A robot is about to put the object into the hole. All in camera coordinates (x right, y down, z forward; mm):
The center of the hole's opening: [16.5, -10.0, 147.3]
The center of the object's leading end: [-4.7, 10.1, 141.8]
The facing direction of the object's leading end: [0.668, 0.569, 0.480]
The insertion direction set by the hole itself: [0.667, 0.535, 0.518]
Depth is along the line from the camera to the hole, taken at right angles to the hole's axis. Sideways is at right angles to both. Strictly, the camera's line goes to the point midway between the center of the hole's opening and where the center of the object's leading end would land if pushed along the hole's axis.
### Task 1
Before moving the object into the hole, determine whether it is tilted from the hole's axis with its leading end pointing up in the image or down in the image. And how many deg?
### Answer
Down, 1.4 degrees

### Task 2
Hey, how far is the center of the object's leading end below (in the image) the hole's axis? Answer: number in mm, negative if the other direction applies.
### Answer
28.8

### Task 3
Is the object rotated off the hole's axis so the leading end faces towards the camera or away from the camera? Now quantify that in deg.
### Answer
Towards, 2.5 degrees
